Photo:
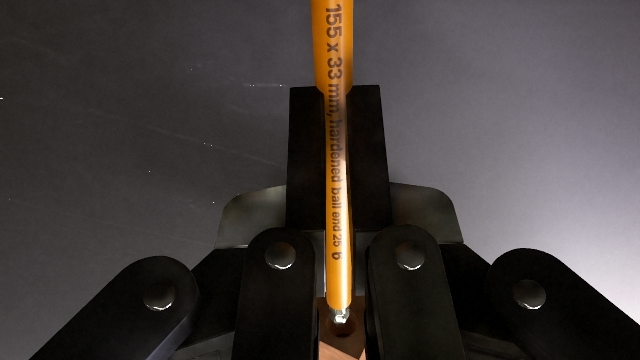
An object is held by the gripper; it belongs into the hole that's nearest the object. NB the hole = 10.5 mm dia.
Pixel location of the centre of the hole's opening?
(341, 322)
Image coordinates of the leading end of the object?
(339, 316)
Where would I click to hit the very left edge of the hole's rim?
(326, 323)
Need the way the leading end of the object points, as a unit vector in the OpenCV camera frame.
[0.03, 0.63, 0.78]
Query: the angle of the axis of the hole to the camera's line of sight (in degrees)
19
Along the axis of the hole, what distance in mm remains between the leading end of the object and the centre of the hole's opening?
10 mm
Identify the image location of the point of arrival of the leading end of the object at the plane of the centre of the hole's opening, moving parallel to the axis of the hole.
(339, 327)
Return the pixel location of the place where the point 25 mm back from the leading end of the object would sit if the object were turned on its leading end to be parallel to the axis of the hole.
(337, 286)
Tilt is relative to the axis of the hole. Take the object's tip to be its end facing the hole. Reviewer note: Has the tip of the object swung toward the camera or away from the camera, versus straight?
The tip has swung 7° toward the camera.
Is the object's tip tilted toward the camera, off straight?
Yes.
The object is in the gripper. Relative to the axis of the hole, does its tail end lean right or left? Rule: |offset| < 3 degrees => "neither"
neither
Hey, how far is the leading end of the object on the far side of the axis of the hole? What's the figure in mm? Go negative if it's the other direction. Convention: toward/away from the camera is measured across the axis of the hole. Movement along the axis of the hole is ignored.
-2
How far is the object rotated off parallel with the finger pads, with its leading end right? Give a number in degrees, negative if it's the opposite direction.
0
